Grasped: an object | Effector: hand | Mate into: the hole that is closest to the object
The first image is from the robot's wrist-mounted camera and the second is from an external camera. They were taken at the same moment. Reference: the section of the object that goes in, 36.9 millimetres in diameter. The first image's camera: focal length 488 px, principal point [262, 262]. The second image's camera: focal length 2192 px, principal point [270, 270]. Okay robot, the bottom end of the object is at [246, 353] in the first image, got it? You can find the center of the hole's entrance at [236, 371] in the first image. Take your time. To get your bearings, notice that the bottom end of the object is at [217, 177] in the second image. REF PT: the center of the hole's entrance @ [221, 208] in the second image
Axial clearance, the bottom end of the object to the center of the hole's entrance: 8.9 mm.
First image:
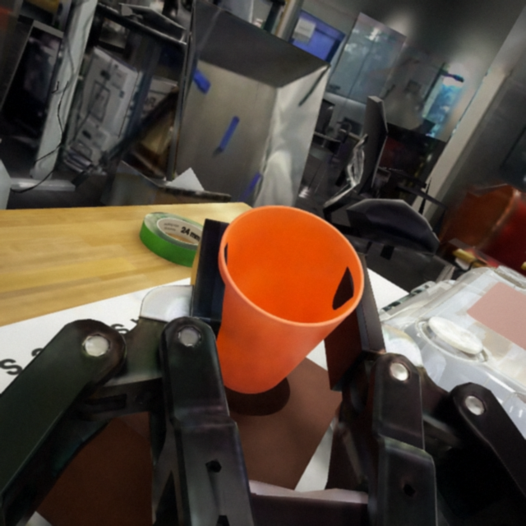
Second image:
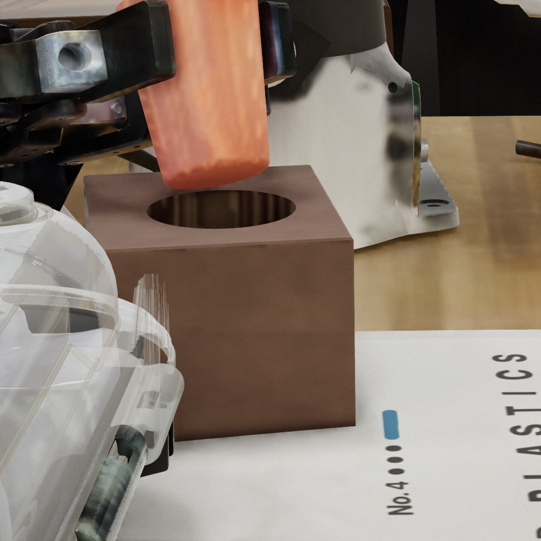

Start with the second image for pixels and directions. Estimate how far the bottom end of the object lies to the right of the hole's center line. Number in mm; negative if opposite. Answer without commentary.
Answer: -0.8
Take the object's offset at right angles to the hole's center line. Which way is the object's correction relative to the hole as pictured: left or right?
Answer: Right
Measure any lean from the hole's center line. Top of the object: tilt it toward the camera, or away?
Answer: Toward
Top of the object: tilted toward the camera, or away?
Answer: Away
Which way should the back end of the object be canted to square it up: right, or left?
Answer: It should be canted right.
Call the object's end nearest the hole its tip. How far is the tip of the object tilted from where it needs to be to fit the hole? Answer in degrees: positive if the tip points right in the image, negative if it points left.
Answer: +8.4°
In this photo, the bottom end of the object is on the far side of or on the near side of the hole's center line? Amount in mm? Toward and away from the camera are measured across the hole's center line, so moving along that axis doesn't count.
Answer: 0.5 mm to the far side
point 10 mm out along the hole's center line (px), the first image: [246, 349]
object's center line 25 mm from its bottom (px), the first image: [266, 315]
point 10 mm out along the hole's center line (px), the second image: [220, 173]
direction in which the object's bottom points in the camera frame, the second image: [0.18, 0.97, -0.15]
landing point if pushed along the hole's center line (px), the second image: [218, 208]
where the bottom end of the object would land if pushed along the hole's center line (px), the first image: [237, 373]
